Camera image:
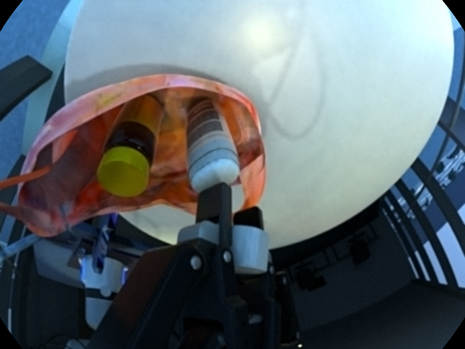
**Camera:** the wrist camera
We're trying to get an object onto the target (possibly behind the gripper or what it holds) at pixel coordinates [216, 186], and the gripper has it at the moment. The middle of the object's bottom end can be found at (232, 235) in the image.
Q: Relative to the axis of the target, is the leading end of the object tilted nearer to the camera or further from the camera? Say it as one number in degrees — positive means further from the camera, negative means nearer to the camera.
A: -6
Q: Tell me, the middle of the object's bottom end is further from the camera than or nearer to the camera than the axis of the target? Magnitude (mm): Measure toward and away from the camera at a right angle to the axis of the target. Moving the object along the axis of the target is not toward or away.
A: Nearer, 1 mm
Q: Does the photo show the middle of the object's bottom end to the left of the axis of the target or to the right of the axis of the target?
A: Right
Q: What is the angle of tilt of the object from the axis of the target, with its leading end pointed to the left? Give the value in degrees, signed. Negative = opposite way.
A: -19
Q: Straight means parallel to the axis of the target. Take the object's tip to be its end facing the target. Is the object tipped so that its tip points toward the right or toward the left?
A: Its tip points toward the right.
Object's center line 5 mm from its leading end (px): (231, 243)
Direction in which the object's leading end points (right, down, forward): [0.13, -0.80, 0.58]
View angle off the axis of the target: 51°
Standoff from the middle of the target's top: 41 mm
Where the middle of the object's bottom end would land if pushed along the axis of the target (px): (221, 184)
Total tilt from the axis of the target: 20°
